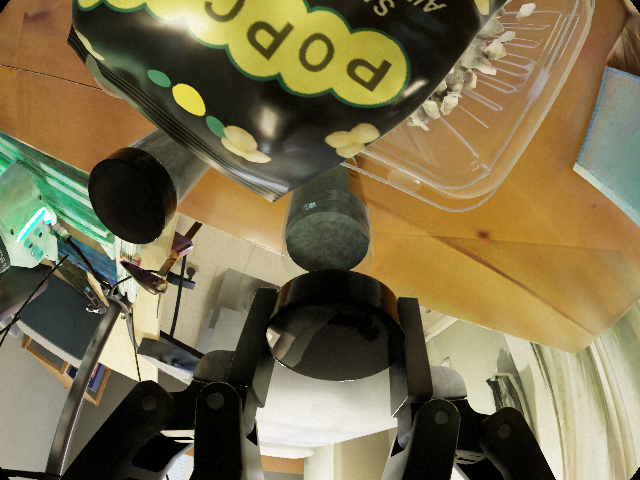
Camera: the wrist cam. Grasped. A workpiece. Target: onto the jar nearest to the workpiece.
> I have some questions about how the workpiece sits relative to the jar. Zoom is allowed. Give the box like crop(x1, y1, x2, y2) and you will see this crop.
crop(230, 170, 440, 380)
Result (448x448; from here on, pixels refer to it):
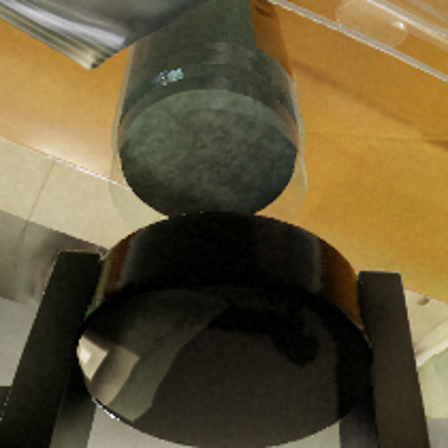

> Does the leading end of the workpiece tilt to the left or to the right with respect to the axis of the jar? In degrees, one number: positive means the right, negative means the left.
4

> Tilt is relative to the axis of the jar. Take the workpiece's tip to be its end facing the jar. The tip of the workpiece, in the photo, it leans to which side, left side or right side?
right

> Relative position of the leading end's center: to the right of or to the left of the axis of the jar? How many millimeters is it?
2.9 mm right

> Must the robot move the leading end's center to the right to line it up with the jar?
No

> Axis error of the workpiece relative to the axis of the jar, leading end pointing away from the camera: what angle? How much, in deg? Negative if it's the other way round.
6
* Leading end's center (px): (225, 317)
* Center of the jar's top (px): (207, 163)
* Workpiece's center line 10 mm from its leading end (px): (222, 367)
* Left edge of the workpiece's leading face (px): (90, 309)
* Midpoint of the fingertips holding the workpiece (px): (226, 295)
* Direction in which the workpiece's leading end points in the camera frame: [0.09, -0.54, 0.84]
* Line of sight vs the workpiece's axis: 49 degrees
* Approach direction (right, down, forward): [0.02, -0.63, 0.78]
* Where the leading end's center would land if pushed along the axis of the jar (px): (221, 163)
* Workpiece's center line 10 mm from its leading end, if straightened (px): (226, 371)
